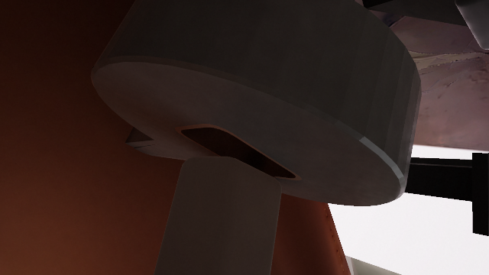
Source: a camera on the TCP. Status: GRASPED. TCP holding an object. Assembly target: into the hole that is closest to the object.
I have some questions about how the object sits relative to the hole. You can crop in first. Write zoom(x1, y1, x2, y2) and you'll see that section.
zoom(120, 35, 360, 275)
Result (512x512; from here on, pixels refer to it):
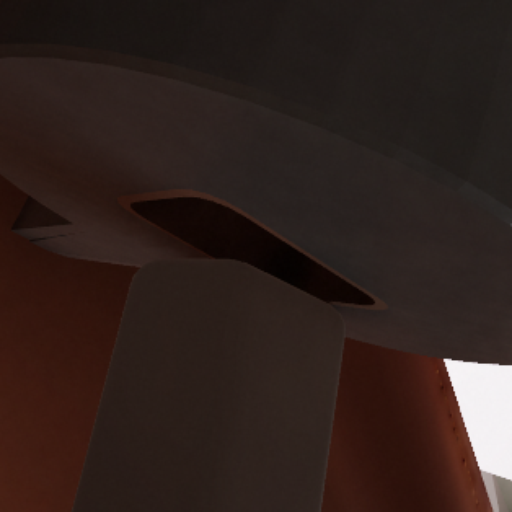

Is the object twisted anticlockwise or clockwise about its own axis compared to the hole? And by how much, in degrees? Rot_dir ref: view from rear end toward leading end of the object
clockwise, 13.2 degrees

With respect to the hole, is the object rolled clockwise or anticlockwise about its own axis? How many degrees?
clockwise, 13.2 degrees

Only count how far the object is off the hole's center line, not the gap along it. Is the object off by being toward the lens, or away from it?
Away from the lens, 6.1 mm.

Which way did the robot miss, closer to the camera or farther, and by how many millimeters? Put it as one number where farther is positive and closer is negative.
+6.1 mm

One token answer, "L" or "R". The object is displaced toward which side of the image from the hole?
R

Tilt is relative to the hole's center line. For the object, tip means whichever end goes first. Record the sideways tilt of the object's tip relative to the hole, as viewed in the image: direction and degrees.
Left, 9.8°

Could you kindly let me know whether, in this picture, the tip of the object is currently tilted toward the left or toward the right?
The tip is tilted toward the left.
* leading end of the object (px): (249, 281)
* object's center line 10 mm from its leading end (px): (234, 356)
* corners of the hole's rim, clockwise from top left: (117, 203), (209, 194), (388, 308), (280, 294)
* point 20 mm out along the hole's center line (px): (192, 413)
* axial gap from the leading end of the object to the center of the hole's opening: 2.0 mm
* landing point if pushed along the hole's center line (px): (254, 267)
